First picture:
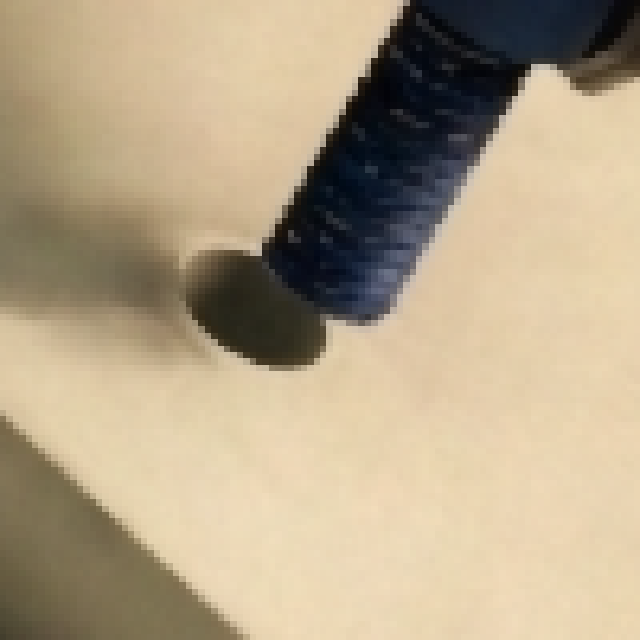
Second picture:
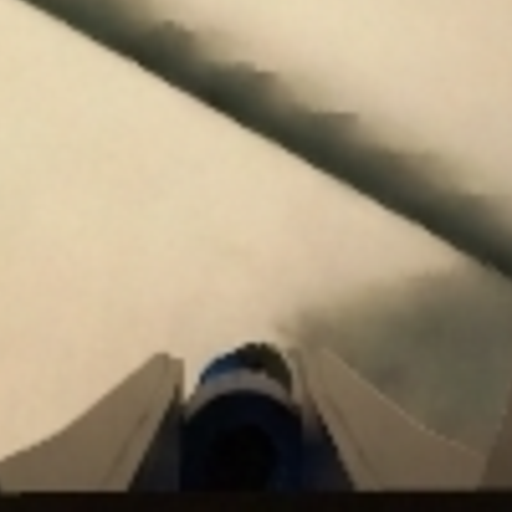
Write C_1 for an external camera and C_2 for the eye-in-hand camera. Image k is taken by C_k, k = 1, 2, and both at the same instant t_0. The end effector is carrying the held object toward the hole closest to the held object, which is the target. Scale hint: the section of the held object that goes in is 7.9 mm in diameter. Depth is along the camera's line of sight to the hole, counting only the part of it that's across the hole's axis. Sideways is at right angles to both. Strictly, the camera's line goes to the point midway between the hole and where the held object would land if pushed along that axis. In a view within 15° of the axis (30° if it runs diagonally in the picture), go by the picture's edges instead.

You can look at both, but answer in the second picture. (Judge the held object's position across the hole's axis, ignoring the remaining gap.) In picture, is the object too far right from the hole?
No
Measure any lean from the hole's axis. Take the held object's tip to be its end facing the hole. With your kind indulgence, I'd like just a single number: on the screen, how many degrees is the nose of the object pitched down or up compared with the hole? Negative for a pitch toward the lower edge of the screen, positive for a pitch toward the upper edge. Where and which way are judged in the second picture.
+11°
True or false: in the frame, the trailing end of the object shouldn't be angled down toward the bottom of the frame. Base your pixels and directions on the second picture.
True
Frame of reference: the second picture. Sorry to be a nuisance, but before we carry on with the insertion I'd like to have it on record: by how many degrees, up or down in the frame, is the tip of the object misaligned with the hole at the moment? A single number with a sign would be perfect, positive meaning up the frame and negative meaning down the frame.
+11°
